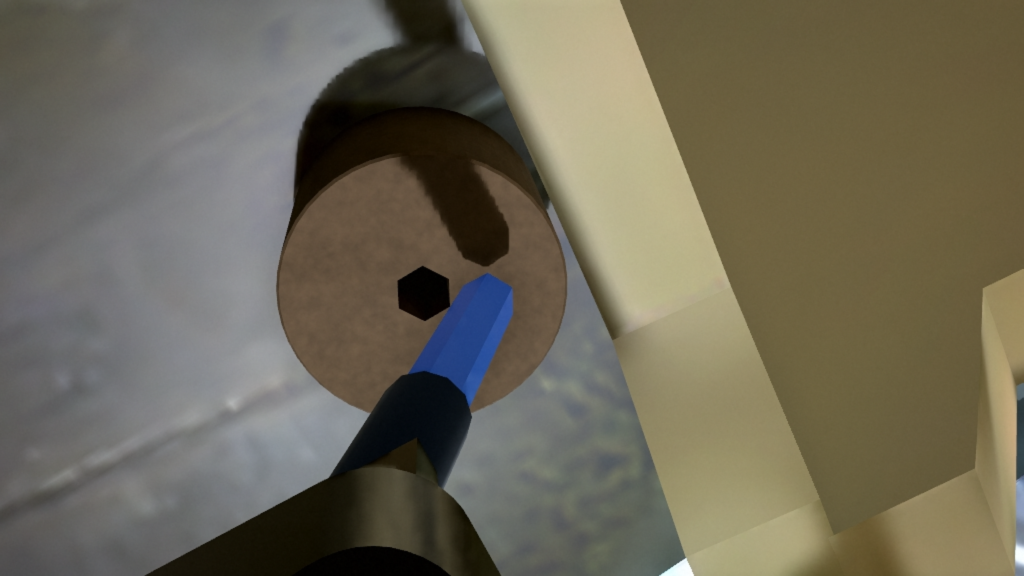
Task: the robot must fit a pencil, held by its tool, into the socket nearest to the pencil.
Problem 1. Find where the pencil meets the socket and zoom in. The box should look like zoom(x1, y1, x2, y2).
zoom(340, 200, 590, 450)
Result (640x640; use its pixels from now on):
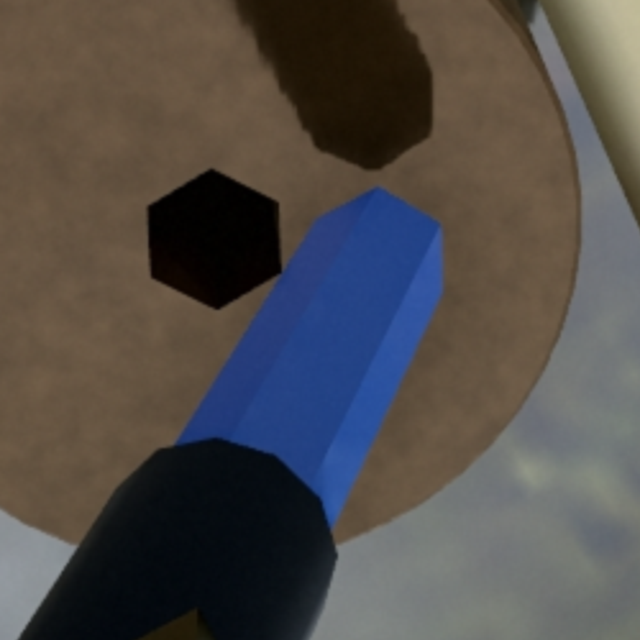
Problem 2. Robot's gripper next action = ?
Tilt the pencil's tail end 14.3° to the right and 4.4° away from the viewer, pivoting on its leading end. Move the pencil 10.7 mm to the left and 3.0 mm away from the viewer. Then push it straight in.
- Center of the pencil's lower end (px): (379, 255)
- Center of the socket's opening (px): (214, 240)
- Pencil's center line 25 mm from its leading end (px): (301, 399)
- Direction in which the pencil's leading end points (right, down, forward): [0.16, -0.32, 0.94]
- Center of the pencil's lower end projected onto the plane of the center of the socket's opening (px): (362, 178)
